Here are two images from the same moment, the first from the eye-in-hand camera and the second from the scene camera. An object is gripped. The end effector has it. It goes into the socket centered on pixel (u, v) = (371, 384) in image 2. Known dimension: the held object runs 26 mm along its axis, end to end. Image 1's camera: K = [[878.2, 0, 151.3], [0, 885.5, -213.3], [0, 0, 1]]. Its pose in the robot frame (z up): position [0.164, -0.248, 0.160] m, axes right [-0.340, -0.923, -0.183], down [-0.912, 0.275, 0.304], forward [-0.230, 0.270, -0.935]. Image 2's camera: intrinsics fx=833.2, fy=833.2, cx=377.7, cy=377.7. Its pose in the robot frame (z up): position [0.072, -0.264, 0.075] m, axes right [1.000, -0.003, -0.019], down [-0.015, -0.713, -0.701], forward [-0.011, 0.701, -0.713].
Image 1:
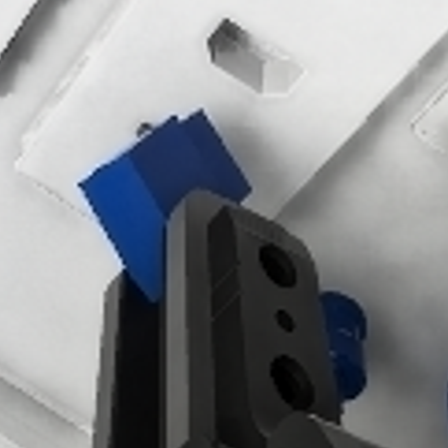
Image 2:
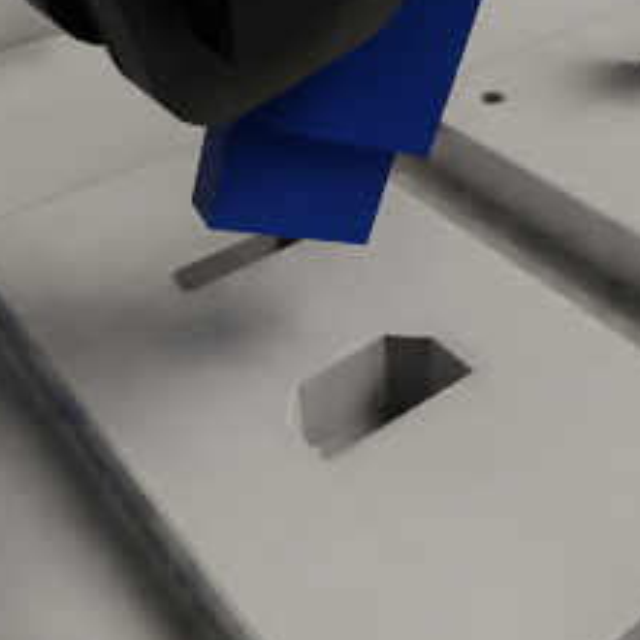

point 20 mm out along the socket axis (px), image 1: [242, 132]

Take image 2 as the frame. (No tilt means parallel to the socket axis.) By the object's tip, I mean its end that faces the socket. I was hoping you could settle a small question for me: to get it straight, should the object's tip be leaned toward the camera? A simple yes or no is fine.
No
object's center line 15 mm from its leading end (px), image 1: [171, 195]
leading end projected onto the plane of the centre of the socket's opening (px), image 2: [290, 323]
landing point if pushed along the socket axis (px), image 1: [219, 109]
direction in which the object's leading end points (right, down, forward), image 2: [-0.30, 0.83, 0.48]
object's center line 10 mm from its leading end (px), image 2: [303, 119]

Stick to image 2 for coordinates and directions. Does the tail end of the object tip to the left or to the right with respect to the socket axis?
right
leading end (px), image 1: [211, 157]
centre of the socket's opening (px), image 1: [251, 62]
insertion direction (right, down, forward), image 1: [0.18, -0.30, 0.93]
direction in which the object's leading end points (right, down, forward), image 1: [0.51, -0.06, 0.86]

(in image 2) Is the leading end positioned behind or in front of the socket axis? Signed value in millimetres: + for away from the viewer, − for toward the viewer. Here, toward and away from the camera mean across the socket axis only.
10.3

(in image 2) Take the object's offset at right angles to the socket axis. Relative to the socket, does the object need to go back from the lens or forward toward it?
Forward toward the lens, 10.3 mm.
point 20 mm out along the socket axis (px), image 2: [365, 218]
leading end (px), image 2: [277, 219]

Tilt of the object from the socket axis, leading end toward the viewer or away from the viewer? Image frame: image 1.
away
